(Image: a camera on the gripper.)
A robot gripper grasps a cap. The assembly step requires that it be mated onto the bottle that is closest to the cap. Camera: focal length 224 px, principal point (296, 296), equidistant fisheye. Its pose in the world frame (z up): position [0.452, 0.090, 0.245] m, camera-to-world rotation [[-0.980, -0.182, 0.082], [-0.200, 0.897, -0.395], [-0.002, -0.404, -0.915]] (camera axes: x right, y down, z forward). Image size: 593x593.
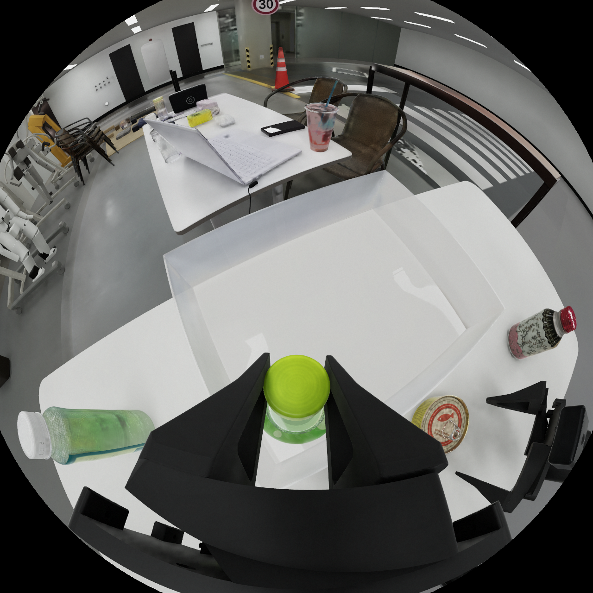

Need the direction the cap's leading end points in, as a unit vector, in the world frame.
[-0.03, 0.22, -0.98]
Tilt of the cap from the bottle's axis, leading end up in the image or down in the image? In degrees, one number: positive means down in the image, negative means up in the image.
13
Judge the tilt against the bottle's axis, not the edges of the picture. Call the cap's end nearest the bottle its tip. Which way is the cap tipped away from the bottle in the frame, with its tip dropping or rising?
dropping
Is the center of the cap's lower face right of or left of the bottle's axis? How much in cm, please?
right, 0.03 cm
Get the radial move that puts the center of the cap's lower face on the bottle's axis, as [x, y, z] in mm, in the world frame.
[-1.5, 9.0, 0.0]
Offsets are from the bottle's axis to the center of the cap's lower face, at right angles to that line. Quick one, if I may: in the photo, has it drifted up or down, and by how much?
Up, 9.1 mm
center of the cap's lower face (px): (296, 390)
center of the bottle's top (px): (295, 407)
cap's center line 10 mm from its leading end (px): (296, 385)
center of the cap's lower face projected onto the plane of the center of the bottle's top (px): (296, 390)
